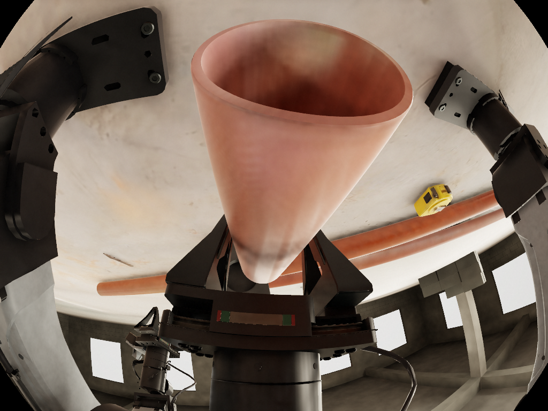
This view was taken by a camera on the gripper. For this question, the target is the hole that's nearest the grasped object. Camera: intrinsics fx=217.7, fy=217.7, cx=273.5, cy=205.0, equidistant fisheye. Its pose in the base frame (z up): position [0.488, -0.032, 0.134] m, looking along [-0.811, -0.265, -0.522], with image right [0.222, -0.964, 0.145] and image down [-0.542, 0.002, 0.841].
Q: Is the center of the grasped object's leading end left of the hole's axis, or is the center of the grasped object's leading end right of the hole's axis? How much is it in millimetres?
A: Right, 31.5 mm
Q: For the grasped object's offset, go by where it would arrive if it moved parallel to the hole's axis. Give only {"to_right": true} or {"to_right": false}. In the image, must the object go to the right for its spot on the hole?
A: {"to_right": false}
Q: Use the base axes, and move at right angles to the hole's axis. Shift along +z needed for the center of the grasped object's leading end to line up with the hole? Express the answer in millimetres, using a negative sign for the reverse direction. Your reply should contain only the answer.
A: -10.8
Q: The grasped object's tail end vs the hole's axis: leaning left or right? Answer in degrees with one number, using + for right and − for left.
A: -1
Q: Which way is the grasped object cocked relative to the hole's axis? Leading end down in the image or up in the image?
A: Up
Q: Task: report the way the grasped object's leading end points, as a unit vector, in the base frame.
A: [-0.98, -0.15, -0.12]
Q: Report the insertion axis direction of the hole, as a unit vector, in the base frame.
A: [-0.99, -0.11, 0.00]
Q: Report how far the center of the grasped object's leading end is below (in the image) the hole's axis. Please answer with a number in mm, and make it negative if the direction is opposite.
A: 6.2
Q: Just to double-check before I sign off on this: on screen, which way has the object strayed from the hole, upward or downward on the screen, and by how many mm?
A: Downward, 6.2 mm
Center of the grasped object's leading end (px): (262, 262)
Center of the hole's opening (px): (240, 275)
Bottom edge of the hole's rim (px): (239, 292)
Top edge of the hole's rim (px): (241, 259)
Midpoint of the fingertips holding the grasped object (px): (269, 220)
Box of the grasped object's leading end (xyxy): [240, 241, 284, 283]
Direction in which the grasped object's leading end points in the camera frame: [-0.09, 0.43, 0.90]
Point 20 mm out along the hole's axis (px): (240, 272)
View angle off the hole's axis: 14°
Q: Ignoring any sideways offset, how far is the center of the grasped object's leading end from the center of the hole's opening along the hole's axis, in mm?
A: Unclear when looking along the axis: about 81 to 120 mm. A side view would help.
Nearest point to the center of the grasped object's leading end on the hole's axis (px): (238, 256)
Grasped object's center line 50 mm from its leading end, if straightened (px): (265, 248)
